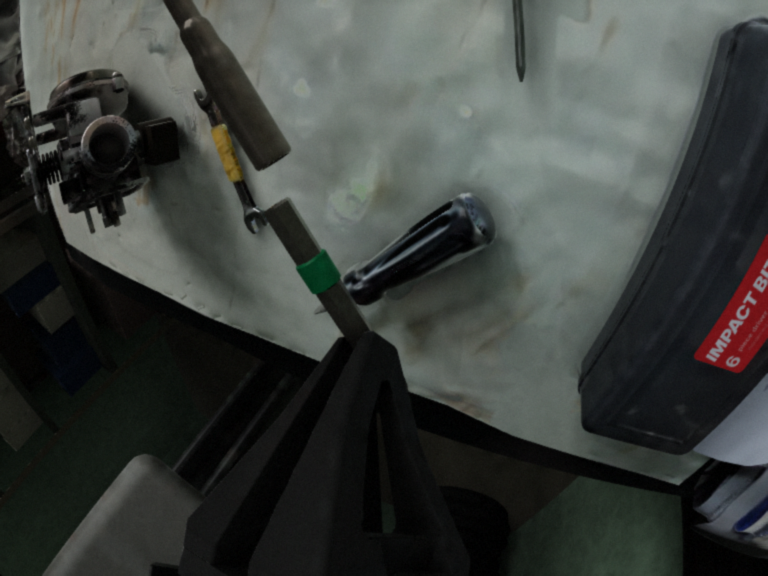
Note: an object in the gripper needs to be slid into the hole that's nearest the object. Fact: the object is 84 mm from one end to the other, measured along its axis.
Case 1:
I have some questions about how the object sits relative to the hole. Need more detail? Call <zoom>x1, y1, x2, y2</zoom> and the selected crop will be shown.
<zoom>120, 70, 340, 290</zoom>
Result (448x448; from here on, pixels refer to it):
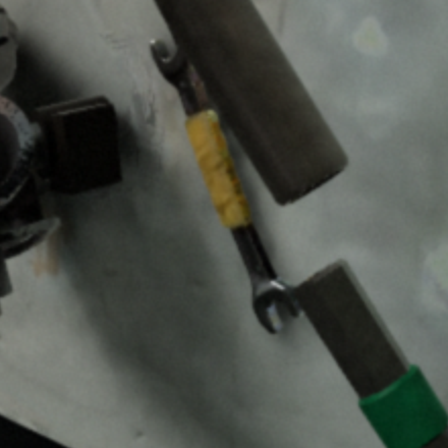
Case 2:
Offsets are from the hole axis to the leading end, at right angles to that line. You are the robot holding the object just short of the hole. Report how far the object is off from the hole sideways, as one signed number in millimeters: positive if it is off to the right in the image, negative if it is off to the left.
-7 mm
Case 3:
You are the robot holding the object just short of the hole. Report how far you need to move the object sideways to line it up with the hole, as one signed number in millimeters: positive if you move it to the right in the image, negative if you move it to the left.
+7 mm
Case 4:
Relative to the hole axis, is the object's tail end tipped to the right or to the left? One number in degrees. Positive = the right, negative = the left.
-0.9
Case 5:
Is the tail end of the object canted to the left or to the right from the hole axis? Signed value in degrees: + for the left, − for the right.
+0.9
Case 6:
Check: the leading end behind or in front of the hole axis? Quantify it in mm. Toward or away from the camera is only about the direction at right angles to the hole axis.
Hard to tell from this view: somewhere between 19 mm in front and 1 mm in front. I'd look again from closer, or from another side.
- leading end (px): [317, 273]
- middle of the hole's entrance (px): [316, 185]
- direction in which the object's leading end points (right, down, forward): [-0.48, -0.80, -0.36]
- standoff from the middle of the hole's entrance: 11 mm
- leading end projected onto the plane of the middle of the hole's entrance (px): [276, 208]
